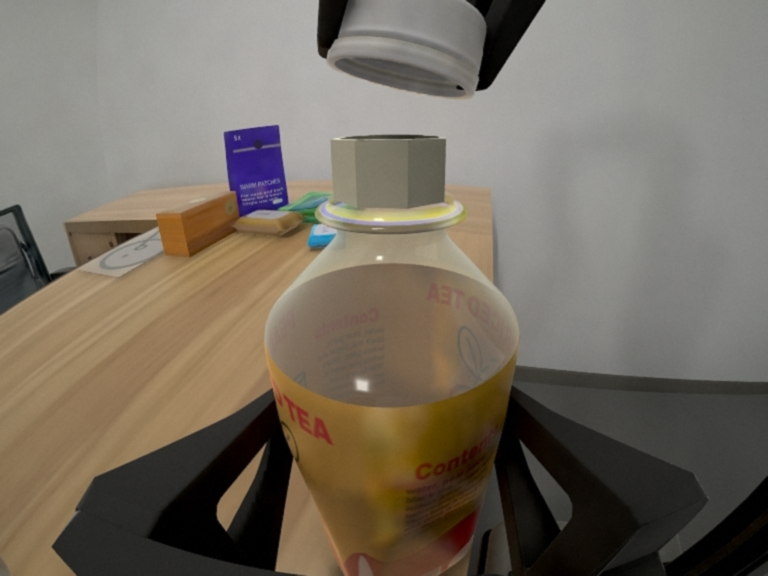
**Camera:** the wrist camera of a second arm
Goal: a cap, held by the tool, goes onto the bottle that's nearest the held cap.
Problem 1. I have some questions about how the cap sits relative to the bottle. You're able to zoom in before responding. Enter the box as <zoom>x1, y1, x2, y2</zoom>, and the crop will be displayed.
<zoom>260, 0, 500, 240</zoom>
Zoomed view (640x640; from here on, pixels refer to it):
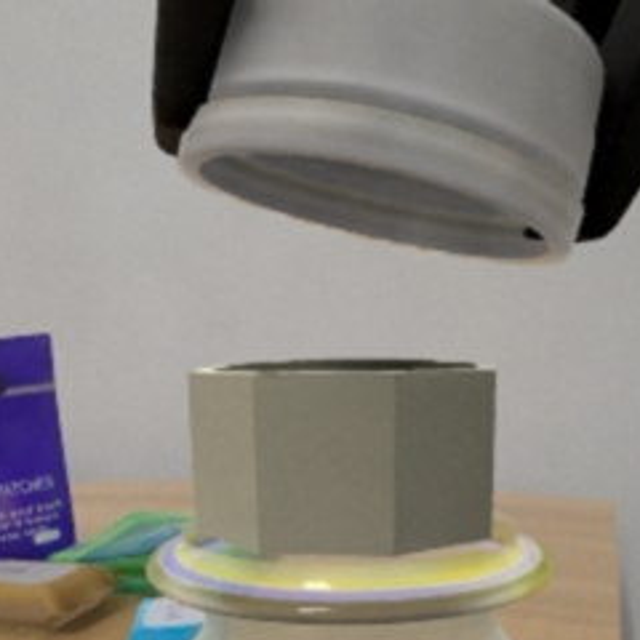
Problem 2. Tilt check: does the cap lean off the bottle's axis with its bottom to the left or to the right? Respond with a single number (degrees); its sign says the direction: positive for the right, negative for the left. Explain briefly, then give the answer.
Bottom at (373, 208)
10 mm back along its center line: (403, 91)
If it were straight, that would be at (371, 84)
The difference has a component of 32.7 px to the right
At about 13.49 px/mm, that's 32.7 / 13.49 = 2.4 mm
Its top leans asin(2.4 / 10) = 14° that way, so its bottom points to the left
Answer: -14
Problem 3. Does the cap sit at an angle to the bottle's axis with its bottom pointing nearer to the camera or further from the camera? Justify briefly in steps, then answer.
If it were straight, the cap would be seen about 97° from end-on
It's seen about 101° from end-on
Its top leans 101 - 97 = 4° further from the camera, so its bottom points nearer to the camera
Answer: nearer
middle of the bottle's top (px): (347, 364)
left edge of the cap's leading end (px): (178, 172)
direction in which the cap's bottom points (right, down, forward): [-0.23, 0.89, 0.39]
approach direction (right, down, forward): [0.02, 0.89, 0.46]
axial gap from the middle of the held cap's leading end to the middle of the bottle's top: 12.2 mm
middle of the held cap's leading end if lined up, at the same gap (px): (344, 208)
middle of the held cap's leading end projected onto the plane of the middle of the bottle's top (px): (375, 363)
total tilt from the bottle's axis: 15 deg
